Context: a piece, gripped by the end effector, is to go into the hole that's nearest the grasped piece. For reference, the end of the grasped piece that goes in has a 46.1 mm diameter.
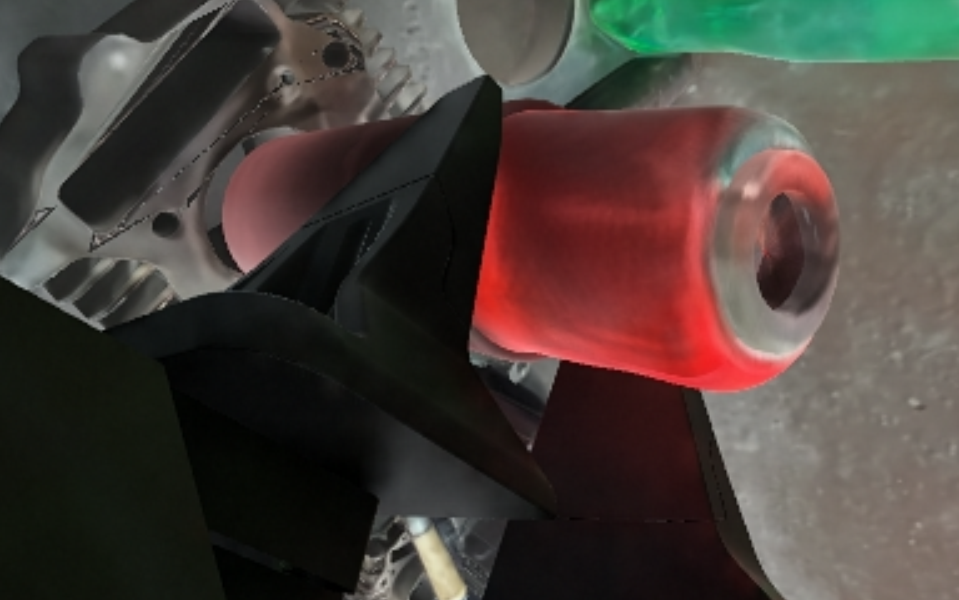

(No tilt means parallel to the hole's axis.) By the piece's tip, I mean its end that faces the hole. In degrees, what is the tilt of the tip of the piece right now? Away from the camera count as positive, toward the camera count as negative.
+8°
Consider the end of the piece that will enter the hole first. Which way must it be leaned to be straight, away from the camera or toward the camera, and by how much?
Toward the camera, 8°
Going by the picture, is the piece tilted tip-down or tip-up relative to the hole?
tip-down
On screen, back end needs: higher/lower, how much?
Lower, 7°
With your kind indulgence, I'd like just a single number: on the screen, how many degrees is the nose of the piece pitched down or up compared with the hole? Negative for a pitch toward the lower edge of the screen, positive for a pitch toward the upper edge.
-7°
